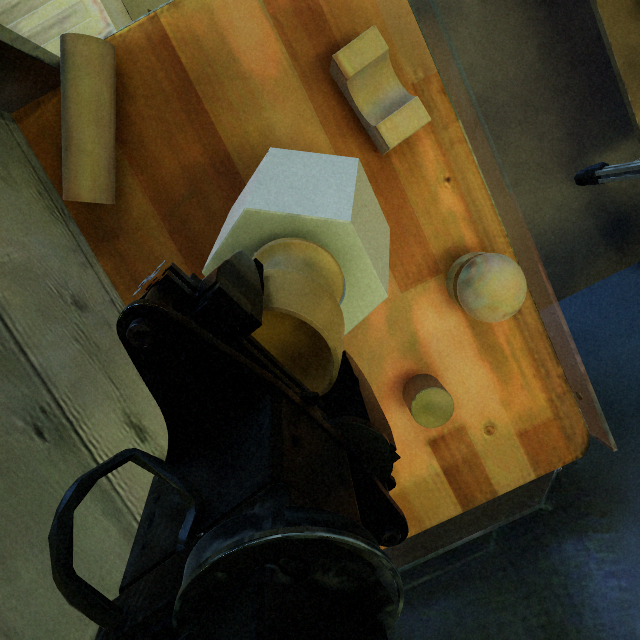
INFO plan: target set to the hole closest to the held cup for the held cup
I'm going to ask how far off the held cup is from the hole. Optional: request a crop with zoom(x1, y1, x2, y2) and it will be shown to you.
zoom(120, 70, 470, 420)
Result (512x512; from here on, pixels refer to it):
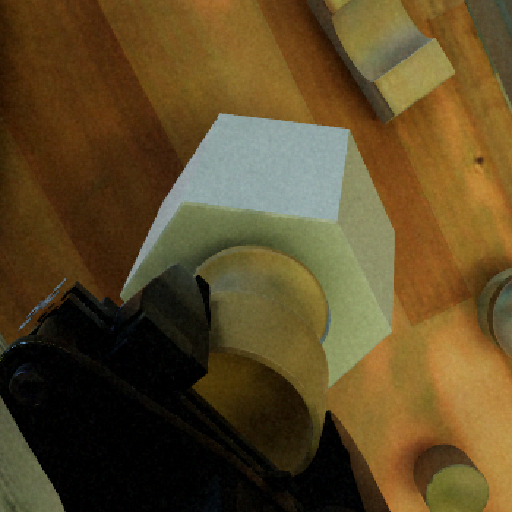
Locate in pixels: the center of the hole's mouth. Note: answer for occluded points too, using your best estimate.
(254, 314)
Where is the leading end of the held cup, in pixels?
(257, 309)
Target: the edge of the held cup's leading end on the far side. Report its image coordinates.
(243, 365)
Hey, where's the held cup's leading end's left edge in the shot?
(187, 291)
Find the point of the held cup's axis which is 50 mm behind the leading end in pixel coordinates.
(227, 412)
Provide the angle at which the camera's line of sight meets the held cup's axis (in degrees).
31 degrees
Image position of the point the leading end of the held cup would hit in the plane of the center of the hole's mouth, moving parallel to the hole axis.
(262, 287)
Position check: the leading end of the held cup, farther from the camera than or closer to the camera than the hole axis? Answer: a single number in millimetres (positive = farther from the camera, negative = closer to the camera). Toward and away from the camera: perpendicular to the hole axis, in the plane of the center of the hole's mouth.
-12
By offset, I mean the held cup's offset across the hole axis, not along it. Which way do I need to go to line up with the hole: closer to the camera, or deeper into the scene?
Deeper into the scene.
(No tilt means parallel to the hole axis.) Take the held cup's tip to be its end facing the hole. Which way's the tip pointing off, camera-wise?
Away from the camera.
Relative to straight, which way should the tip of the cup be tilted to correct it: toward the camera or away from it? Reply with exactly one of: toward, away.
toward
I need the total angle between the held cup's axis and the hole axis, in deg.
10 degrees
